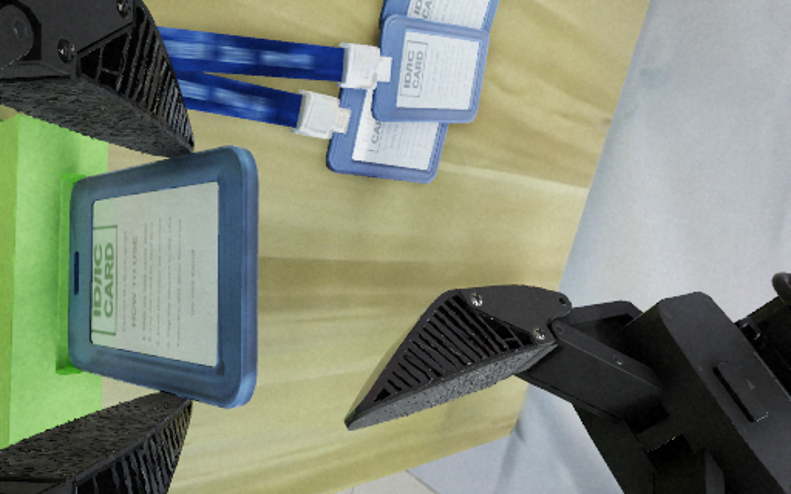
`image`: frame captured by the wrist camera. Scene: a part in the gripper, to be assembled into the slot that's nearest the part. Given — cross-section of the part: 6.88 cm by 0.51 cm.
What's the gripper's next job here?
It's lined up and straight, so guide it straight in.
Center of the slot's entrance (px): [73, 273]
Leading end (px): [74, 273]
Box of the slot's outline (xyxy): [55, 171, 90, 376]
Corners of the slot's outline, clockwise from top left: [61, 171], [90, 175], [85, 372], [55, 376]
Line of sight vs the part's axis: 21°
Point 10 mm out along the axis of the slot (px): [84, 272]
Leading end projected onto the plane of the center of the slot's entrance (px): [72, 273]
